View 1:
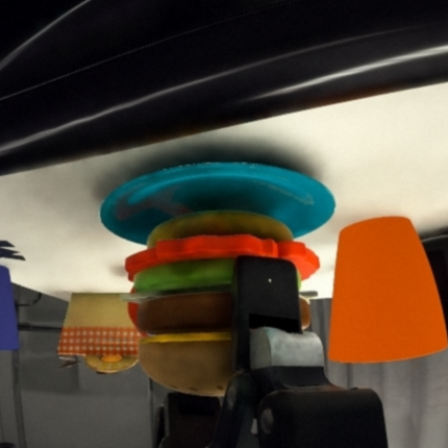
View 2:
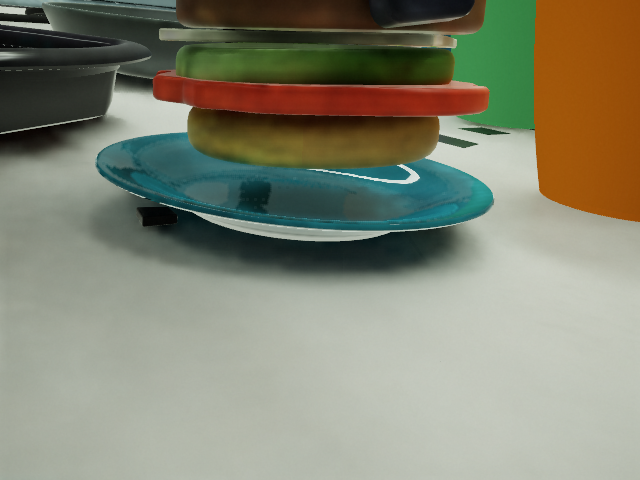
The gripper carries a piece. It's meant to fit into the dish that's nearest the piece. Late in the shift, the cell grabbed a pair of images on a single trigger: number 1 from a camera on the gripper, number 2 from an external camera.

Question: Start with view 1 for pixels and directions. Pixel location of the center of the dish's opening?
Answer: [218, 223]
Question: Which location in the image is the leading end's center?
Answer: [220, 237]
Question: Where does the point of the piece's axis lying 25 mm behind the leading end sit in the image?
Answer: [222, 294]
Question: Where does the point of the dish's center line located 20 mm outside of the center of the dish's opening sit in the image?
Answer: [220, 270]
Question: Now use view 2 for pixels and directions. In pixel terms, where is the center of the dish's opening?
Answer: [297, 167]
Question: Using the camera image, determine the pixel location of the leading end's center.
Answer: [313, 152]
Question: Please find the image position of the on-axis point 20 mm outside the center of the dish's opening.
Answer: [304, 88]
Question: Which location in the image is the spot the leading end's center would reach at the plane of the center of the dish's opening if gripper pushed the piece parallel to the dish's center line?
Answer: [311, 170]
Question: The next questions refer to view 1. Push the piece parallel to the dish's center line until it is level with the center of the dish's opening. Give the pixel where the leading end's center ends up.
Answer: [219, 226]
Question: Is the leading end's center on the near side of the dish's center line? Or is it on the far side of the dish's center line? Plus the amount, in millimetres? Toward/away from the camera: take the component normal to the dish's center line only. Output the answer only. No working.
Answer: 4.3 mm to the far side
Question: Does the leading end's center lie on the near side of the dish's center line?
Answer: no
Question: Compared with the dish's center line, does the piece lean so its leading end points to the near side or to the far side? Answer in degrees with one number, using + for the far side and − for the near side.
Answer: 5
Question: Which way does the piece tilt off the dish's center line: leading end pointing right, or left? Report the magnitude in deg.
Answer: 1° right
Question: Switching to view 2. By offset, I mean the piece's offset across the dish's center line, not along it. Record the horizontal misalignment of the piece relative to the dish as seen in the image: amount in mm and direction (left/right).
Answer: 3.7 mm right
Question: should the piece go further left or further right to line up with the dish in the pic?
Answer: further left
